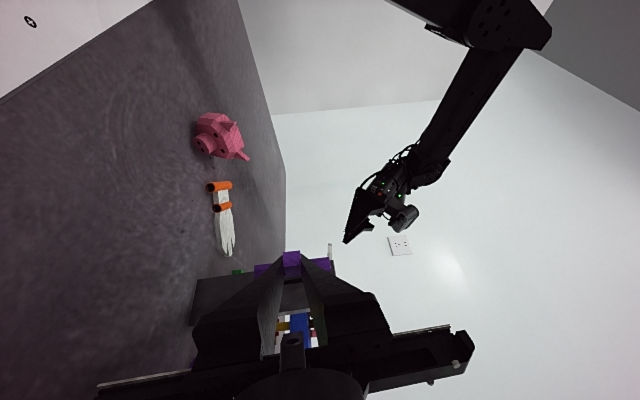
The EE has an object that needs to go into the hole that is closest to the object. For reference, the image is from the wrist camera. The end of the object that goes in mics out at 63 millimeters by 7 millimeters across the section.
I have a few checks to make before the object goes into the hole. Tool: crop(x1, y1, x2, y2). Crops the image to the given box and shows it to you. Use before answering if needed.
crop(250, 200, 370, 320)
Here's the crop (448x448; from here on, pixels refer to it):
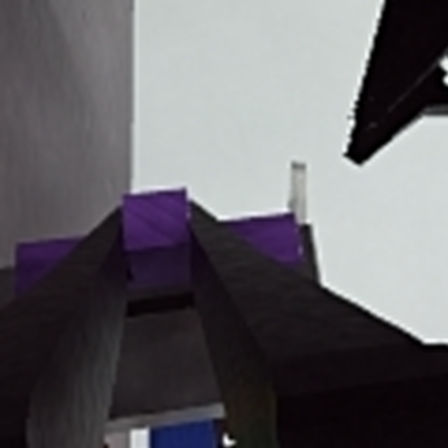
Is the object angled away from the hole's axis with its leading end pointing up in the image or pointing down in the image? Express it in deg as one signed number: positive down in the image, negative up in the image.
0
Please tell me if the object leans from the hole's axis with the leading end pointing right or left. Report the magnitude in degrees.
7° left
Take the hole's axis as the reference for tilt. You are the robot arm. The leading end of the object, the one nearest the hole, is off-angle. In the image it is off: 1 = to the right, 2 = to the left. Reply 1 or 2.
2
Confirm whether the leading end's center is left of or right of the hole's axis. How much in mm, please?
7.7 mm right
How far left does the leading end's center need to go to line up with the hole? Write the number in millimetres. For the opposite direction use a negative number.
7.7
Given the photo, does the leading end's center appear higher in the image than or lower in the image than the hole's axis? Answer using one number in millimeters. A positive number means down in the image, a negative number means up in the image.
1.5
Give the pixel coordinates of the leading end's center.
(167, 298)
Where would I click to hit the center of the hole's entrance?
(146, 298)
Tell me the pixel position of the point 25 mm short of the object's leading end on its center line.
(164, 278)
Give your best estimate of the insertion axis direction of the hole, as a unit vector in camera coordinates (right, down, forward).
[0.05, 0.55, 0.83]
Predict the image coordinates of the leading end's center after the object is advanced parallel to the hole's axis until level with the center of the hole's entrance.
(171, 303)
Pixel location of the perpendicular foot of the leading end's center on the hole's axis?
(142, 292)
